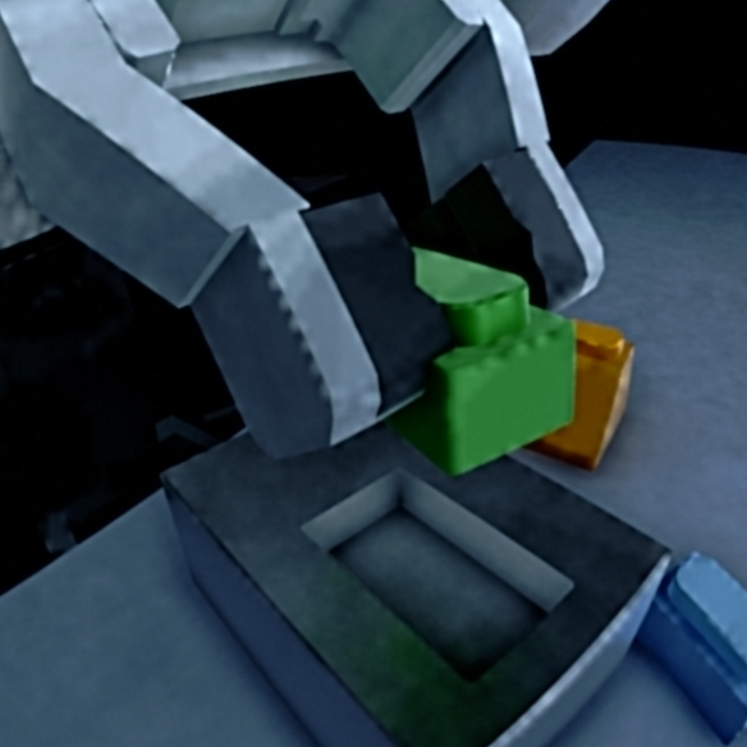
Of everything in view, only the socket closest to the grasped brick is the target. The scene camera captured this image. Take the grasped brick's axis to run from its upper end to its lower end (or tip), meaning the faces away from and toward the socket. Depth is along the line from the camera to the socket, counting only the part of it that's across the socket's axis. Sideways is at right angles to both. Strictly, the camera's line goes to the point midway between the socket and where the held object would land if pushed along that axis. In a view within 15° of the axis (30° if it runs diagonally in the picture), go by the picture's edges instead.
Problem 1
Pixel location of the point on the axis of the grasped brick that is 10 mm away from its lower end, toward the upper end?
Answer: (424, 305)
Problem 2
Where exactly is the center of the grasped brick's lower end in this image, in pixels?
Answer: (431, 389)
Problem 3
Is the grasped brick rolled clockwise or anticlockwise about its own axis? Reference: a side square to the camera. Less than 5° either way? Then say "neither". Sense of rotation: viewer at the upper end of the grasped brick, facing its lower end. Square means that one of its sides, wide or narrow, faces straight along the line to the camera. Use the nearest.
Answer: anticlockwise
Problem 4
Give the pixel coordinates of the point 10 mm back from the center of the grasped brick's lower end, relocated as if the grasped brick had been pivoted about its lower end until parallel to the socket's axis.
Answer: (427, 307)
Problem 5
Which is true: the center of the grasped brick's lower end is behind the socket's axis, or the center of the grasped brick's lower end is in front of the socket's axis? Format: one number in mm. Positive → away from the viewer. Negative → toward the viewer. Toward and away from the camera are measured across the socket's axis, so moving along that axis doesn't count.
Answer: 2
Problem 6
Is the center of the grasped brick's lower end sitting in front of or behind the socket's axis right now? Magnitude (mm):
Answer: 2 mm behind
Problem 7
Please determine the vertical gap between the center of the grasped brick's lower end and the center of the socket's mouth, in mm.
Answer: 26
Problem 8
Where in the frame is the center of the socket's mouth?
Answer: (431, 557)
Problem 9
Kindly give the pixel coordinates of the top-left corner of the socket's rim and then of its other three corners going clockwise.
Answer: (299, 527), (399, 466), (576, 584), (470, 684)
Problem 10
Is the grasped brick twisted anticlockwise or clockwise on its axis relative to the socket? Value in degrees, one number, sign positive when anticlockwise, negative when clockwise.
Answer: -14
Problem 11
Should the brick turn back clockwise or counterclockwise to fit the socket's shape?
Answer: counterclockwise
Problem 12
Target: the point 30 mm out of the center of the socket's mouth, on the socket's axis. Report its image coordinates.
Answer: (436, 362)
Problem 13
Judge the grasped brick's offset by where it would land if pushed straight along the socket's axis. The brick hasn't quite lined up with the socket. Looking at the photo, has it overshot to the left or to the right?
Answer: It has overshot to the left.
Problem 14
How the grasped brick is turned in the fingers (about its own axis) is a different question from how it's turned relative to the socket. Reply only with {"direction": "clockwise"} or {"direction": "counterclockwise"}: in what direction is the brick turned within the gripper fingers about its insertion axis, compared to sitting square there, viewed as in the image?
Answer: {"direction": "clockwise"}
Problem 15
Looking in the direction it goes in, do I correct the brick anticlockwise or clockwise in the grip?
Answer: anticlockwise
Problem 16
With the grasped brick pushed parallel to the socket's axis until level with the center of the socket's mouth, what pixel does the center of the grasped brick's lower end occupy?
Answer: (427, 547)
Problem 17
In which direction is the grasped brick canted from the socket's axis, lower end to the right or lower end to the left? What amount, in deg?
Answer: 2° right
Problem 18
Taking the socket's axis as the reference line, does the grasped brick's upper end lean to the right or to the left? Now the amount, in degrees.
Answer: 2° left
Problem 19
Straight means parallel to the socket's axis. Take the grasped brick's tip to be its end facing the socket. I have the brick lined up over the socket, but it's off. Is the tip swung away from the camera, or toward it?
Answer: Toward the camera.
